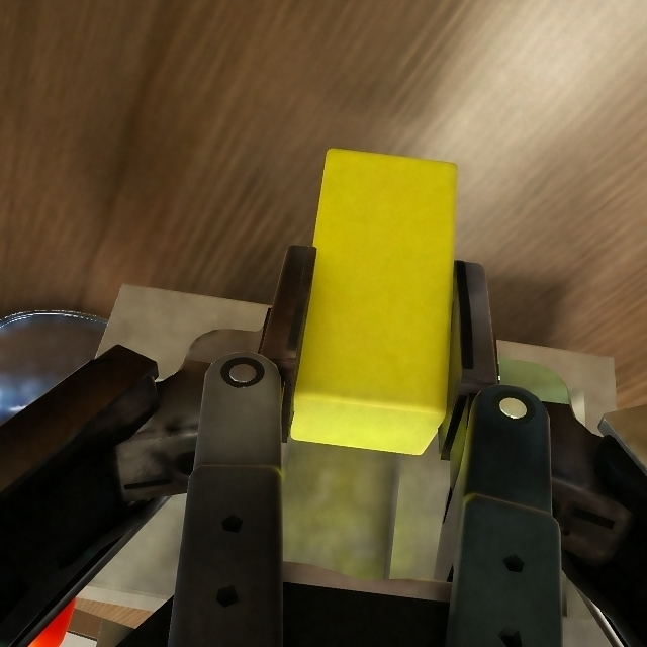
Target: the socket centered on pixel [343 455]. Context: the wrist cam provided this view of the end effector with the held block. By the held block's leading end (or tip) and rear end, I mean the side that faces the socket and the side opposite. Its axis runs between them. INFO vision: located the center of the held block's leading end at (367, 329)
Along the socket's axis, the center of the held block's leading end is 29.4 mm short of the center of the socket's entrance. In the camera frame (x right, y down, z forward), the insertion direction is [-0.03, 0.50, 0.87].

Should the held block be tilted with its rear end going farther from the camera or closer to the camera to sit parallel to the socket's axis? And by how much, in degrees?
Farther, 3.6°
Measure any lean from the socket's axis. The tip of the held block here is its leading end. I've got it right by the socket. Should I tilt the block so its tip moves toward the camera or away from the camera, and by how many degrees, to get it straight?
Tip toward the camera, 3.6°
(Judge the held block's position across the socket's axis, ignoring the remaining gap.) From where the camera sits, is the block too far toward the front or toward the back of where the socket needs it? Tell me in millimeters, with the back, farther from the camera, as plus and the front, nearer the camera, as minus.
+22 mm
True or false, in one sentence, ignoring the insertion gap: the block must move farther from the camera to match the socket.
False, it must not move farther from the camera.
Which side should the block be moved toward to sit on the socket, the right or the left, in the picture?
left
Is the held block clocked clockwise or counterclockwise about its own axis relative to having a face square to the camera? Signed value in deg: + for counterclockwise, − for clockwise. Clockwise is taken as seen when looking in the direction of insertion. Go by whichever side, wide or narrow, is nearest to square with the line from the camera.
+6.4
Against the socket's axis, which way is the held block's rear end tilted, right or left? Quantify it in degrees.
Right, 1.4°
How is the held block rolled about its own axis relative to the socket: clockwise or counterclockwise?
Counterclockwise
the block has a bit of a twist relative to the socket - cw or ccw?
ccw
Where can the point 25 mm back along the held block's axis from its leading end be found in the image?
(379, 277)
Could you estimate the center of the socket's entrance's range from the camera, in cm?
18.1 cm
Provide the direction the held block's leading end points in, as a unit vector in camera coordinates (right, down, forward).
[-0.04, 0.44, 0.90]
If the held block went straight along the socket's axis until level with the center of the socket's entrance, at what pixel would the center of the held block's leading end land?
(358, 380)
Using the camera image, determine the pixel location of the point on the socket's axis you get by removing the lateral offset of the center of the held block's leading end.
(350, 412)
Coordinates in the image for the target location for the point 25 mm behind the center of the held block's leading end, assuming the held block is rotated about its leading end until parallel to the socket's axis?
(377, 270)
